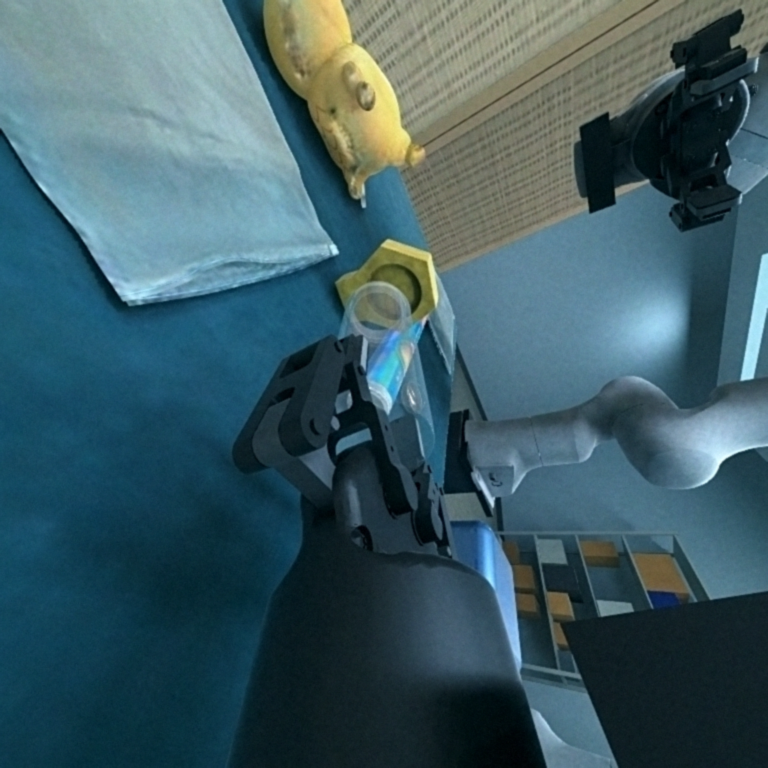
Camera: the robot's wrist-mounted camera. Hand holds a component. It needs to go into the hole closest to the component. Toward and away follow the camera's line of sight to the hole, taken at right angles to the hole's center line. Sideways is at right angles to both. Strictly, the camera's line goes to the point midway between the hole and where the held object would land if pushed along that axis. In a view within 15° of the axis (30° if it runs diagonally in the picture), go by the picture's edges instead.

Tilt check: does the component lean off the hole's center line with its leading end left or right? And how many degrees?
Left, 12 deg
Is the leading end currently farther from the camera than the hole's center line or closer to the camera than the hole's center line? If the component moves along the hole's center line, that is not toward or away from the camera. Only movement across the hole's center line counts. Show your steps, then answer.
Leading end at (378, 307), hole at (393, 293)
Gap along the axis ≈ 6.8 mm
Pushed straight in, it lands at (379, 305)
Its miss has a component of 17.2 px farther from the camera
Scale that way ≈ 0.86 px/mm
Offset = 17.2 / 0.86 = 20.0 mm
Answer: Farther
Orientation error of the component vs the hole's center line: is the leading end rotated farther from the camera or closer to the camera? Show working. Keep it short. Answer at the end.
Leading end at (378, 307)
50 mm back along its center line: (377, 328)
If it were straight, that would be at (364, 328)
The difference has a component of 6.0 px closer to the camera
At about 0.91 px/mm, that's 6.0 / 0.91 = 6.6 mm
Its rear end leans asin(6.6 / 50) = 8° that way, so its leading end points farther from the camera
Answer: Farther
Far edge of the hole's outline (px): (379, 315)
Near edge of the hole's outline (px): (408, 268)
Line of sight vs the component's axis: 22 deg
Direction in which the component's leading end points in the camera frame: [-0.01, -0.61, 0.79]
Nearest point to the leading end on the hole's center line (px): (391, 295)
